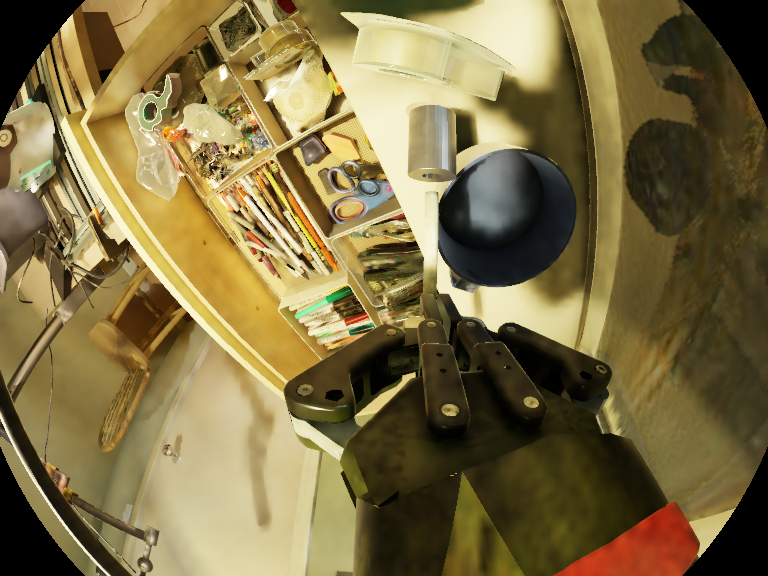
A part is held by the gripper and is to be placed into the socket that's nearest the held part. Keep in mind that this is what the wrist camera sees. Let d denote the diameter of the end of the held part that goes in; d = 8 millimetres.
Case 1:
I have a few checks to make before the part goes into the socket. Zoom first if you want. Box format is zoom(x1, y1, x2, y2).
zoom(400, 150, 500, 250)
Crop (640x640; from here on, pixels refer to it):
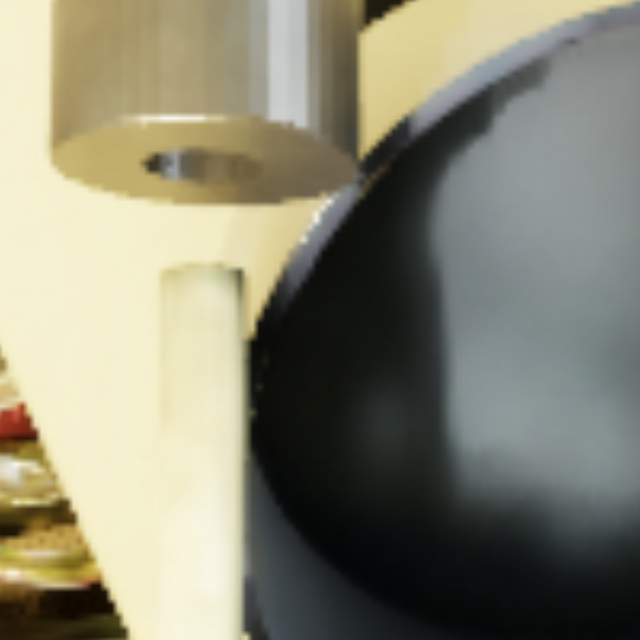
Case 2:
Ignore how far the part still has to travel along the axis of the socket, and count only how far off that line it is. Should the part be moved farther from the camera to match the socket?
No
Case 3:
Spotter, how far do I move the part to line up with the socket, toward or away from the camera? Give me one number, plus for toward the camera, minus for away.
+8.5 mm
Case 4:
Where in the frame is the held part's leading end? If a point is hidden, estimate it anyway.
(202, 270)
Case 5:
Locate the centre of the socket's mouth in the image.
(204, 166)
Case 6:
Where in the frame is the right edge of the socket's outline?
(266, 169)
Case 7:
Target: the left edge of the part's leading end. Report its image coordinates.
(158, 269)
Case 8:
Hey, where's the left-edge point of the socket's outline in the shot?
(142, 164)
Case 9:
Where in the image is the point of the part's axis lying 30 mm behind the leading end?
(199, 596)
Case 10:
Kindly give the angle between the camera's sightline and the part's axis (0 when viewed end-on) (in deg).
79°
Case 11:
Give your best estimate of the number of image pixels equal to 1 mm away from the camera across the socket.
3.2
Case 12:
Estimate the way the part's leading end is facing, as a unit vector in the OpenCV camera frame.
[0.01, -0.99, -0.15]
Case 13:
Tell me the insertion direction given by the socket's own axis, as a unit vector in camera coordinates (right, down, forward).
[0.04, -0.99, -0.11]
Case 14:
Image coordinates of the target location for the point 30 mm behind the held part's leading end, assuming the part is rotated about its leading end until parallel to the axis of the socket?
(191, 595)
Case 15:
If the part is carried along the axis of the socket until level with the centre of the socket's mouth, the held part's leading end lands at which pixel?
(204, 192)
